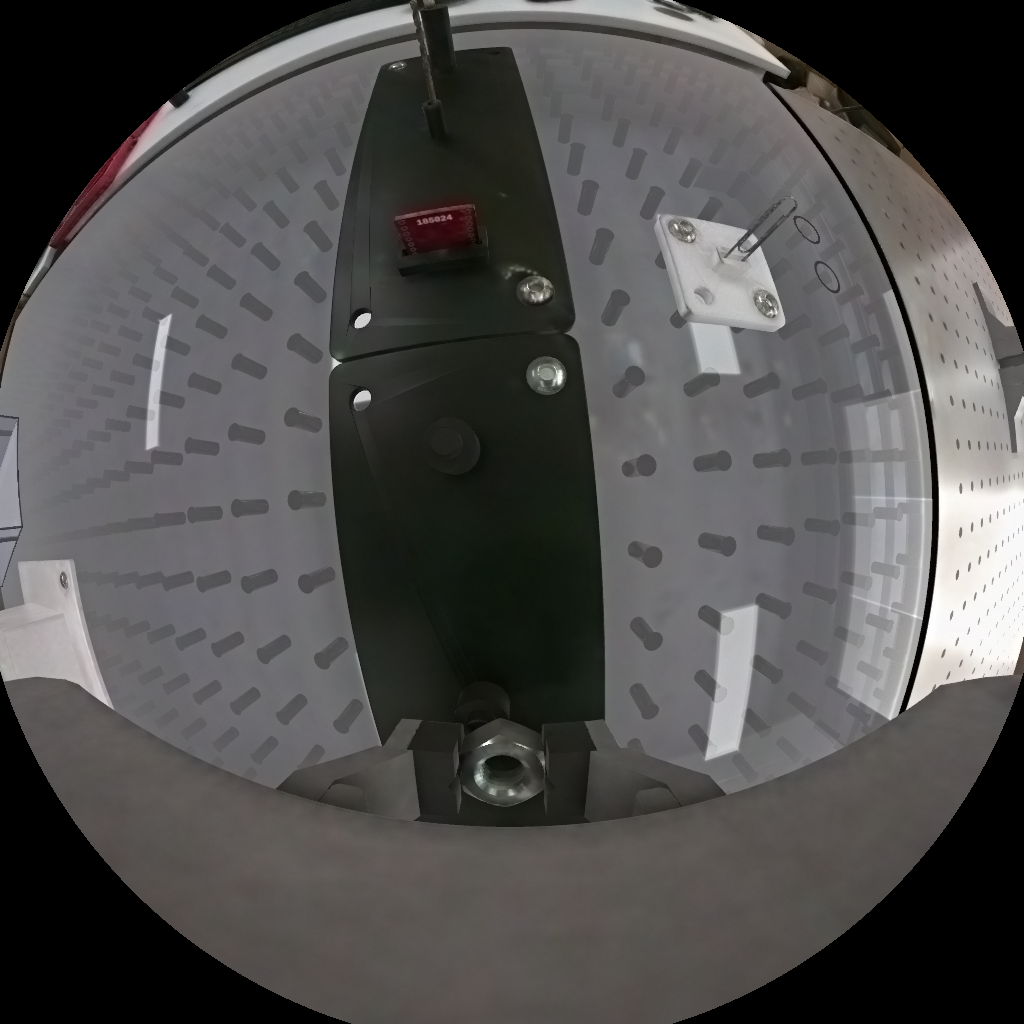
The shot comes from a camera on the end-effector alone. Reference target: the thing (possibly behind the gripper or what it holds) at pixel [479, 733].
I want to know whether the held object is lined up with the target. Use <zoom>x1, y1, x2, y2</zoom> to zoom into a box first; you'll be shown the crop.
<zoom>440, 710, 560, 830</zoom>
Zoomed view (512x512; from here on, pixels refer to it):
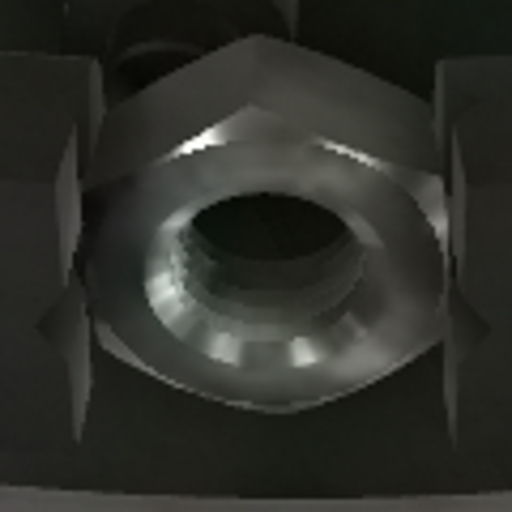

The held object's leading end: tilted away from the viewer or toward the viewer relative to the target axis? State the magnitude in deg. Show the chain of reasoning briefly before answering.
Leading end at (270, 183)
10 mm back along its center line: (267, 277)
If it were straight, that would be at (265, 296)
The difference has a component of 17.9 px toward the viewer
At about 12.77 px/mm, that's 17.9 / 12.77 = 1.4 mm
Its back end leans asin(1.4 / 10) = 8° that way, so its leading end points away from the viewer
Answer: 8° away

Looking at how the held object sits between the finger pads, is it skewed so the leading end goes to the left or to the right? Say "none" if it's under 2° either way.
none

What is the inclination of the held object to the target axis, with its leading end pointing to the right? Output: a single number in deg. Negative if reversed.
0

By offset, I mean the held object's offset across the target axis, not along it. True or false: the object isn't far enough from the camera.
False

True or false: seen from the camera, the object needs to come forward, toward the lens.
True
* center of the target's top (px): (169, 100)
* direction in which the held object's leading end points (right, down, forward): [0.00, 0.09, 1.00]
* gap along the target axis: 2.7 mm
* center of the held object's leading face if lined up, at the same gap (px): (165, 127)
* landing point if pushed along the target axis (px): (272, 156)
